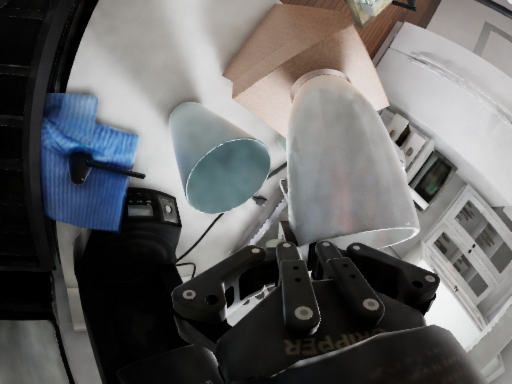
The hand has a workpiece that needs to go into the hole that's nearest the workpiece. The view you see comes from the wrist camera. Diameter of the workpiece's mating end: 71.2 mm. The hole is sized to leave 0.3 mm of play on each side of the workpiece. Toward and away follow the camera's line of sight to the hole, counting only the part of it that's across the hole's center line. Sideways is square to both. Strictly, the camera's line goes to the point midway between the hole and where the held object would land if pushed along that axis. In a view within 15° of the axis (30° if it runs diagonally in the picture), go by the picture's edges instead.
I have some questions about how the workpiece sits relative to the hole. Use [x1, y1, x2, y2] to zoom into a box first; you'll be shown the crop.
[140, 10, 450, 320]
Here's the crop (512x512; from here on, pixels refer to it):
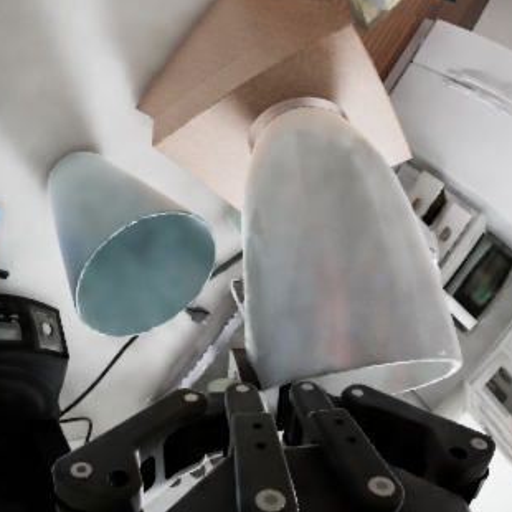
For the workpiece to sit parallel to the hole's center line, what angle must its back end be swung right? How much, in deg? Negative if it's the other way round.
1
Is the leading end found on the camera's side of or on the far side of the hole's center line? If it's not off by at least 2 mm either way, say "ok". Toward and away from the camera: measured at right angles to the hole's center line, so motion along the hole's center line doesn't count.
camera's side
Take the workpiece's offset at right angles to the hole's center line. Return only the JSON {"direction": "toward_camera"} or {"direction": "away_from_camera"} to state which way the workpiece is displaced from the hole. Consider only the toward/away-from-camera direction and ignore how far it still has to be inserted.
{"direction": "toward_camera"}
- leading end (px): (304, 144)
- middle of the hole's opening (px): (300, 140)
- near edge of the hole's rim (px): (285, 100)
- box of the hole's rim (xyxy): [247, 97, 351, 176]
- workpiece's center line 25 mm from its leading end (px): (313, 173)
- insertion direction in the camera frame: [-0.04, -0.91, 0.40]
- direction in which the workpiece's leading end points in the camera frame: [-0.02, -0.92, 0.40]
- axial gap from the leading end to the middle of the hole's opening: 15 mm
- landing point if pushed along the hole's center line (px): (299, 129)
